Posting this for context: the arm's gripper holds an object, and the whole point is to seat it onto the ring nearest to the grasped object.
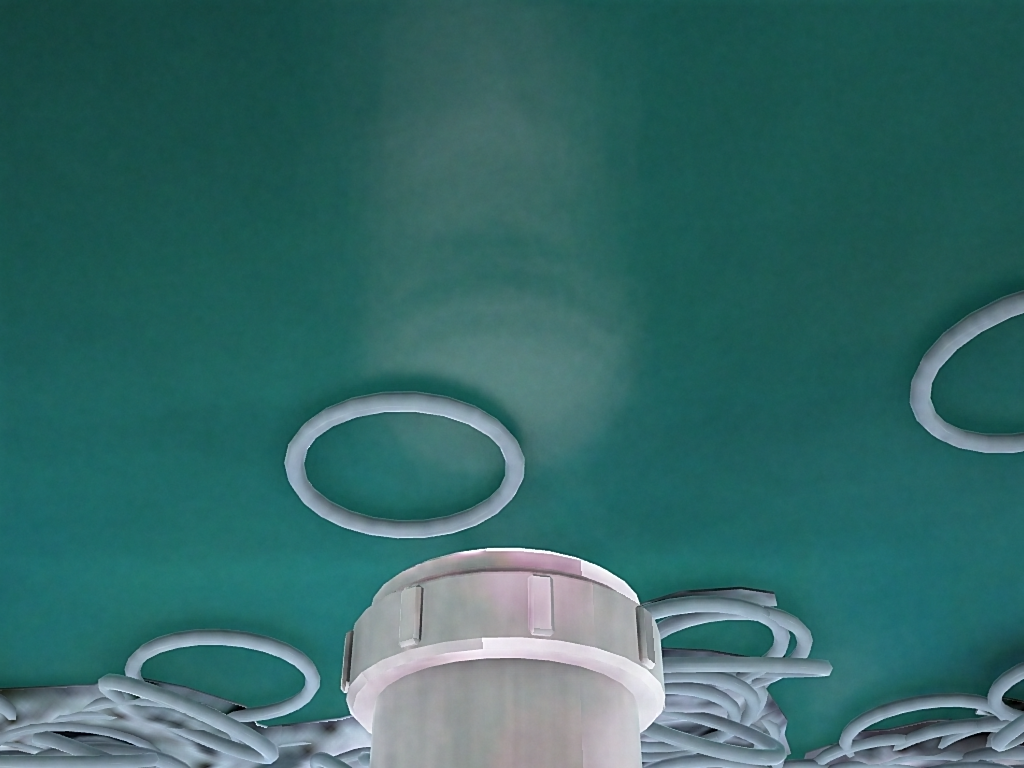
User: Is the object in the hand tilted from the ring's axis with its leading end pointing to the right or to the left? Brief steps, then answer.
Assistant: Leading end at (505, 609)
10 mm back along its center line: (505, 707)
If it were straight, that would be at (508, 705)
The difference has a component of 2.8 px to the left
At about 10.65 px/mm, that's 2.8 / 10.65 = 0.3 mm
Its tail end leans asin(0.3 / 10) = 2° that way, so its leading end points to the right
So: right
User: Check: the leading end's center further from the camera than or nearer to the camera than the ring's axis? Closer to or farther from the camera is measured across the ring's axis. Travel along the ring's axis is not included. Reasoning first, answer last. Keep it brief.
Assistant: Leading end at (505, 609), ring at (405, 476)
Gap along the axis ≈ 12.0 mm
Pushed straight on, it lands at (502, 508)
Its miss has a component of 32.0 px further from the camera
Scale that way ≈ 5.46 px/mm
Offset = 32.0 / 5.46 = 5.9 mm
So: further
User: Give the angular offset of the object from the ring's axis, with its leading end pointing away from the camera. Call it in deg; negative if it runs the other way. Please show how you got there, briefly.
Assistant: Leading end at (505, 609)
10 mm back along its center line: (505, 707)
If it were straight, that would be at (508, 705)
The difference has a component of 2.0 px further from the camera
At about 4.54 px/mm, that's 2.0 / 4.54 = 0.4 mm
Its tail end leans asin(0.4 / 10) = 2° that way, so its leading end points nearer to the camera
So: -2
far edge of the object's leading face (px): (501, 665)
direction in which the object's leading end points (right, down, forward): [0.00, -0.80, 0.60]
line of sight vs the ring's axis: 55°
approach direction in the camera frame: [-0.03, -0.77, 0.64]
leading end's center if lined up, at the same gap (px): (401, 580)
